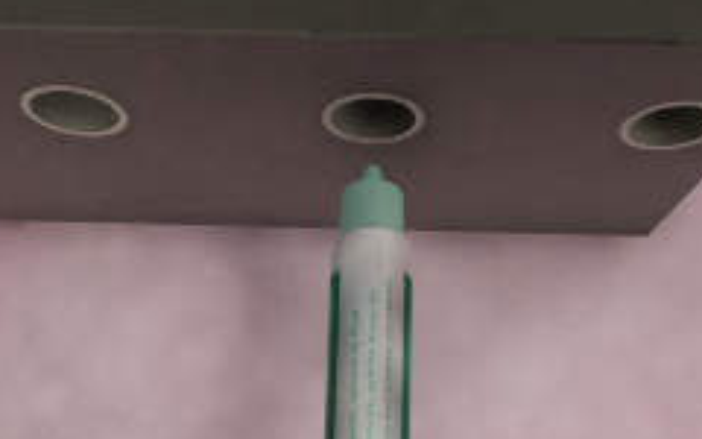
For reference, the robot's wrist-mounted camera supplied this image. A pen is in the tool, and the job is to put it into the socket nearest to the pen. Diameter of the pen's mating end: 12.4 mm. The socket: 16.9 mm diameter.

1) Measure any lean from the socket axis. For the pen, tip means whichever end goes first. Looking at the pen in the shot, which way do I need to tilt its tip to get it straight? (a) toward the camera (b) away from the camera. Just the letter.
a
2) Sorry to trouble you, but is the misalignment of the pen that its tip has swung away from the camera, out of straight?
Yes
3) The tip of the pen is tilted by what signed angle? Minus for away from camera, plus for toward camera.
-13°
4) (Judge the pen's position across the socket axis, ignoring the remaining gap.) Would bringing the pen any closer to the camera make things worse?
No
